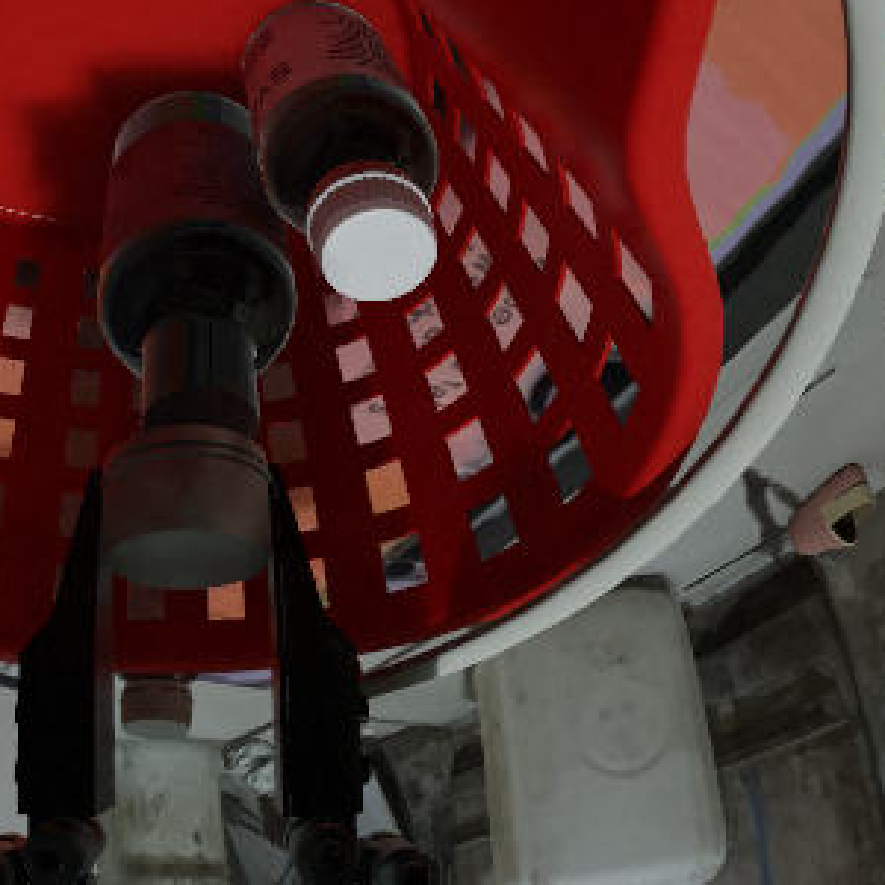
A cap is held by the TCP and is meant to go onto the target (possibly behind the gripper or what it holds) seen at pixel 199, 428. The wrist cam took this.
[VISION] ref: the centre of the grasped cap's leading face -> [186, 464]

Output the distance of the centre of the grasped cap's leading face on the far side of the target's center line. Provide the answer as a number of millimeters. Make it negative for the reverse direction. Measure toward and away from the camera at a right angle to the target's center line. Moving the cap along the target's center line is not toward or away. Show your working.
Leading end at [186, 464], target at [199, 428]
Gap along the axis ≈ 7.0 mm
Pushed straight on, it lands at [186, 433]
Its miss has a component of 5.2 px further from the camera
Scale that way ≈ 3.44 px/mm
Offset = 5.2 / 3.44 = 1.5 mm
Answer: +1.5
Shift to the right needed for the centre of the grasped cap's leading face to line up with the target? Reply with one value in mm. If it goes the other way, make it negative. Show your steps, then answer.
Leading end at [186, 464], target at [199, 428]
Gap along the axis ≈ 7.0 mm
Pushed straight on, it lands at [186, 433]
Its miss has a component of 13.7 px to the left
Scale that way ≈ 5.47 px/mm
Offset = 13.7 / 5.47 = 2.5 mm
Answer: +2.5
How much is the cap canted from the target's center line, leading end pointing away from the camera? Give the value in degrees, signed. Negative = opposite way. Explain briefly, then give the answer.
Leading end at [186, 464]
10 mm back along its center line: [187, 515]
If it were straight, that would be at [186, 511]
The difference has a component of 4.4 px further from the camera
At about 3.17 px/mm, that's 4.4 / 3.17 = 1.4 mm
Its rear end leans asin(1.4 / 10) = 8° that way, so its leading end points nearer to the camera
Answer: -8
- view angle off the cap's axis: 61°
